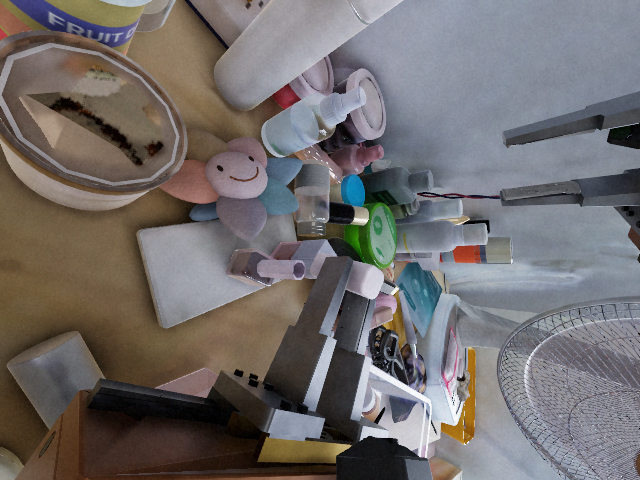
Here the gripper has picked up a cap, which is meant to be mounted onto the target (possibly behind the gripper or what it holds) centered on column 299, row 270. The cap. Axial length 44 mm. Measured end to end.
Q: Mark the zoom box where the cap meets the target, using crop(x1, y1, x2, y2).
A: crop(260, 170, 410, 320)
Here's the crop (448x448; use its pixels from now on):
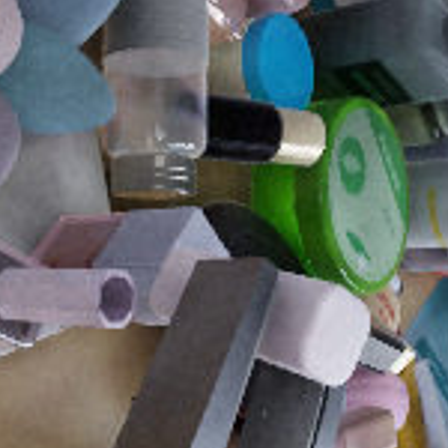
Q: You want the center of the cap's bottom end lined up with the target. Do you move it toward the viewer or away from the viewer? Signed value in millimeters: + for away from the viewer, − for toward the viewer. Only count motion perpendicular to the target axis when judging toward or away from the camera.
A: -4.1
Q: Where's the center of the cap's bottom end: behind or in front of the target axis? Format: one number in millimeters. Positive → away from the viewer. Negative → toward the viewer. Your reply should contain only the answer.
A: 4.1
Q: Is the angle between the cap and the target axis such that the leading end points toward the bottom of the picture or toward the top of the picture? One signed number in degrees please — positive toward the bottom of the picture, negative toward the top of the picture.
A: -10
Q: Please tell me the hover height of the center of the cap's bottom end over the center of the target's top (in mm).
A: 16.3
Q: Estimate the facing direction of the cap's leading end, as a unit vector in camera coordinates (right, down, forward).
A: [-0.61, -0.11, 0.78]
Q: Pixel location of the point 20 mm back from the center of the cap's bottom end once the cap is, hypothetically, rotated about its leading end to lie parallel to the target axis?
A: (258, 290)
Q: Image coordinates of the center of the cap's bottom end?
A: (182, 287)
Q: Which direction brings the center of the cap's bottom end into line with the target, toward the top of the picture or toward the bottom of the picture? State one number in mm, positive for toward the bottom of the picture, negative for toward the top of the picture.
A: 3.2
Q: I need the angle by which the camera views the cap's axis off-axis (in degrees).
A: 40
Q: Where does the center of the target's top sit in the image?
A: (116, 299)
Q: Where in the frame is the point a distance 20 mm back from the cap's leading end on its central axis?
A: (245, 307)
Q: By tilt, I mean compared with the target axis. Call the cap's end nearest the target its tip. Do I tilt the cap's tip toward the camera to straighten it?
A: Yes.
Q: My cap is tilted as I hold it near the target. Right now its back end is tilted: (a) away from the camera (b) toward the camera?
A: b
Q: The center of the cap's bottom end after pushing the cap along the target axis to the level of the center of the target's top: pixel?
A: (130, 286)
